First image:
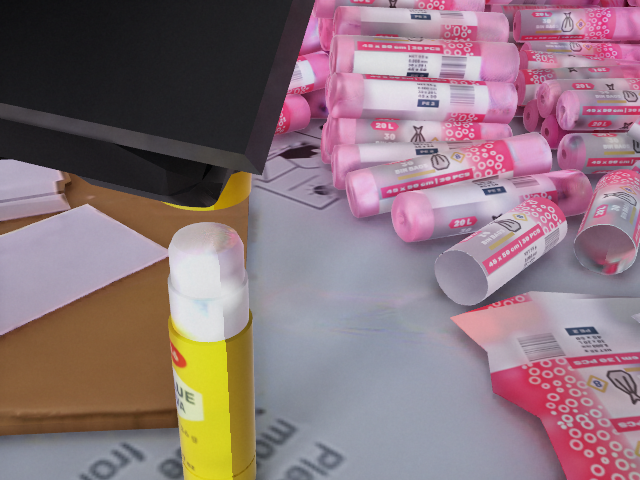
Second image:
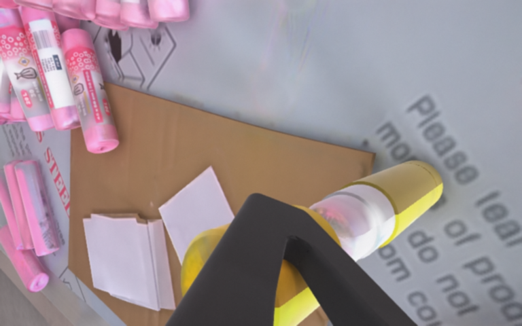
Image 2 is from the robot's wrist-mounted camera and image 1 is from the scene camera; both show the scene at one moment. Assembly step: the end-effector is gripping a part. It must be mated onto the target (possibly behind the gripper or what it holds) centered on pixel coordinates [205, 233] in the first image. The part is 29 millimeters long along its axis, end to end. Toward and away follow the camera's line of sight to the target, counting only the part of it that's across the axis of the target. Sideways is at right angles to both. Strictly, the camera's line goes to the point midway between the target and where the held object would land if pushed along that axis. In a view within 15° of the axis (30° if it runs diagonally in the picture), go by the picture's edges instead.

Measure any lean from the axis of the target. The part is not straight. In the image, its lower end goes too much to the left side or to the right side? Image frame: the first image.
left

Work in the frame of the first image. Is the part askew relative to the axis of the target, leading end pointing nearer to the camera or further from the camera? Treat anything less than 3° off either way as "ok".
ok

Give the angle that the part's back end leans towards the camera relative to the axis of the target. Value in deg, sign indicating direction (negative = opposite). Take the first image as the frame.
2

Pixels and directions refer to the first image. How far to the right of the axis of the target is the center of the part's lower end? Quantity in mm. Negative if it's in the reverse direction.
-0.2
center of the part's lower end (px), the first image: (201, 186)
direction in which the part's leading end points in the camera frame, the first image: [-0.08, 0.85, 0.52]
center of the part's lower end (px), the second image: (297, 254)
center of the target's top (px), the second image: (323, 238)
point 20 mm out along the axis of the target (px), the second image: (284, 261)
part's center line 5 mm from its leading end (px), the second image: (287, 259)
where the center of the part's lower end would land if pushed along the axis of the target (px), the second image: (323, 239)
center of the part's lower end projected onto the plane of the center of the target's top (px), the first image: (204, 233)
